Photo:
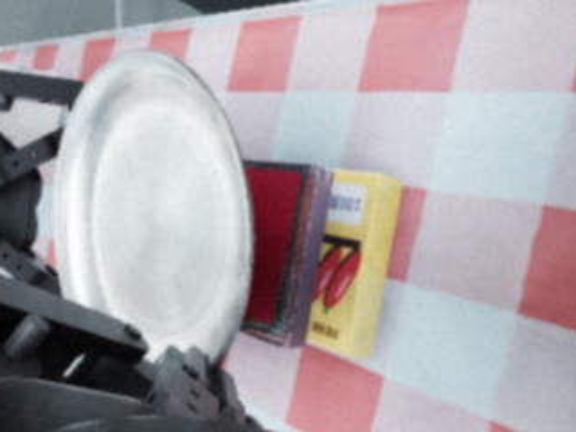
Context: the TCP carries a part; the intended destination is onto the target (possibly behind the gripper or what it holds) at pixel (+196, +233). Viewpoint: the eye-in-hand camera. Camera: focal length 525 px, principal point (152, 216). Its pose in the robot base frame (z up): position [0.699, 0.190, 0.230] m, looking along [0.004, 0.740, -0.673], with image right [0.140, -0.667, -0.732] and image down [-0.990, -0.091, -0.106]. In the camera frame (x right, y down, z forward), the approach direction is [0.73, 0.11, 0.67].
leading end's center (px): (155, 226)
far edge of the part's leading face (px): (94, 217)
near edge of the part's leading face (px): (244, 240)
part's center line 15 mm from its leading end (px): (124, 228)
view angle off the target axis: 42.8 degrees
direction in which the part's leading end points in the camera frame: [0.82, -0.03, 0.57]
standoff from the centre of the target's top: 46.3 mm
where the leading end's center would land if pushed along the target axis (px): (225, 235)
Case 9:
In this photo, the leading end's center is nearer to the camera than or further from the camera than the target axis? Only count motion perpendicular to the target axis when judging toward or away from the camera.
nearer
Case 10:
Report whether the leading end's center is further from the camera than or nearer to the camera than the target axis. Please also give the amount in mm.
nearer, 19.3 mm
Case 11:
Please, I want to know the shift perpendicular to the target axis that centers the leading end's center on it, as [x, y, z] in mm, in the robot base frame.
[-1.1, 19.2, 0.0]
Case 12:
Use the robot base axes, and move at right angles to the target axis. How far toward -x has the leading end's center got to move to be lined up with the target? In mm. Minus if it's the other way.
+1.1
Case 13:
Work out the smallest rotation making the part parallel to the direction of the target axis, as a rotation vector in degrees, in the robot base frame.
[7, 8, 0]
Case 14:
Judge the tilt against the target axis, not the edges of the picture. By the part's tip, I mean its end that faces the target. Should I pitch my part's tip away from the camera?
Yes.
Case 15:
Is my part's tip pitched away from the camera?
No.
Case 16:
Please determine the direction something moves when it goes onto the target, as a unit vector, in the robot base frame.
[0.00, 0.00, -1.00]
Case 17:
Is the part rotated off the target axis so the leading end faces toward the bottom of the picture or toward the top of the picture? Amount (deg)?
up, 8.0 degrees
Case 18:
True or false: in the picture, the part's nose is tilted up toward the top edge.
True
